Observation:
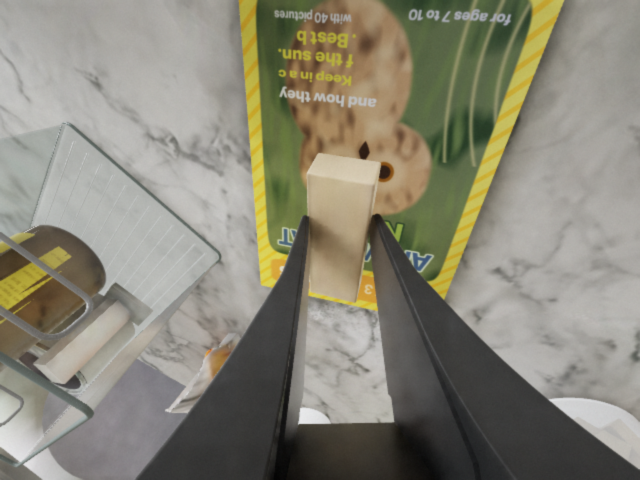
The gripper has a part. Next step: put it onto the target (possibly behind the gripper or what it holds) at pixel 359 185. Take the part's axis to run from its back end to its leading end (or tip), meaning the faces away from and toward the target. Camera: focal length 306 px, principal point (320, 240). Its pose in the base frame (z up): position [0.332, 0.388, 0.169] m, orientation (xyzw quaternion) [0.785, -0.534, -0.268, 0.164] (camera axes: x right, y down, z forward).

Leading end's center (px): (343, 226)
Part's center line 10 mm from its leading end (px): (338, 241)
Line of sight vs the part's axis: 43.5°
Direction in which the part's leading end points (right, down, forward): [0.27, -0.68, 0.68]
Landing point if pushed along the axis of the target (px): (355, 193)

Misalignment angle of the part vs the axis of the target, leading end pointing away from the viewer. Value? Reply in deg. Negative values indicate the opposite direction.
-10.8

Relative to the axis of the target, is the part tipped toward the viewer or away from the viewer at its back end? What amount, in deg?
10.8° away

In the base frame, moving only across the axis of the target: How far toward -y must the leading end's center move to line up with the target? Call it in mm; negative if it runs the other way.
0.4

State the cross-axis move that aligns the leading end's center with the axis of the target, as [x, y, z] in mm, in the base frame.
[5.8, -0.4, 0.0]

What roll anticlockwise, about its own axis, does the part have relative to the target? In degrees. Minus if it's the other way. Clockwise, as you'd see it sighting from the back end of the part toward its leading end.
-0.2

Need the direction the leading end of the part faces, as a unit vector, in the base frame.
[0.19, 0.02, -0.98]

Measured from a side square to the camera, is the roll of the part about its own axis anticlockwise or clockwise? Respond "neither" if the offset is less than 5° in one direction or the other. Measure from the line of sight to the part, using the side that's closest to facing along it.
Anticlockwise

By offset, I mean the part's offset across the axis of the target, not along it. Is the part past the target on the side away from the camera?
Yes

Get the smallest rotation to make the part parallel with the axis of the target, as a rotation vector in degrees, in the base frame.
[-1, 11, 0]
